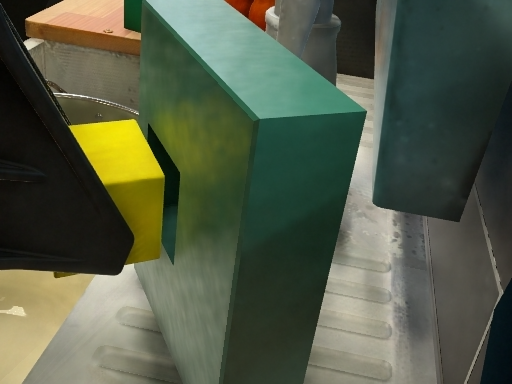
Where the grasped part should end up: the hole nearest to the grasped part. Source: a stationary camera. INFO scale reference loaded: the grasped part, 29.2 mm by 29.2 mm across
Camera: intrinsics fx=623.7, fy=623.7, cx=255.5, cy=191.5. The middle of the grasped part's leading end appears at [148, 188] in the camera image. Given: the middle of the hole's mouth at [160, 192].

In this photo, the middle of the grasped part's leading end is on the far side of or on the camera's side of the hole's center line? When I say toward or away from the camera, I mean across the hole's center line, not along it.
Far side
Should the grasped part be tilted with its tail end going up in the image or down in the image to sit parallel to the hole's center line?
Up
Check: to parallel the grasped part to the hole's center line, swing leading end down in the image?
Yes
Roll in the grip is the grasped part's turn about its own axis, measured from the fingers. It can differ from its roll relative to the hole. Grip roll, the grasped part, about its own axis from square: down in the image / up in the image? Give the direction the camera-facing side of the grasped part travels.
Down
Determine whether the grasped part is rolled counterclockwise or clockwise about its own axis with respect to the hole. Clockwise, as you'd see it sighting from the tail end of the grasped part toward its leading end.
Clockwise
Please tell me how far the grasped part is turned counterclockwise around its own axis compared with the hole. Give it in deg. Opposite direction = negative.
-5
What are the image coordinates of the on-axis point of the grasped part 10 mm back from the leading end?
[113, 193]
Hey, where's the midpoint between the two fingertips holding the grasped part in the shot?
[112, 224]
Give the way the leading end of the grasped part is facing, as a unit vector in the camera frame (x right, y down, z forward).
[0.91, -0.14, 0.40]
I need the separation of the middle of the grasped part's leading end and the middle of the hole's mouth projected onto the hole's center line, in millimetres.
2.6 mm
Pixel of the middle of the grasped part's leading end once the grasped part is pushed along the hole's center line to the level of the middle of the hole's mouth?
[157, 187]
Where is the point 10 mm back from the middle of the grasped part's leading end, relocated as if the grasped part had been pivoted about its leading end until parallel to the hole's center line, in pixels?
[113, 192]
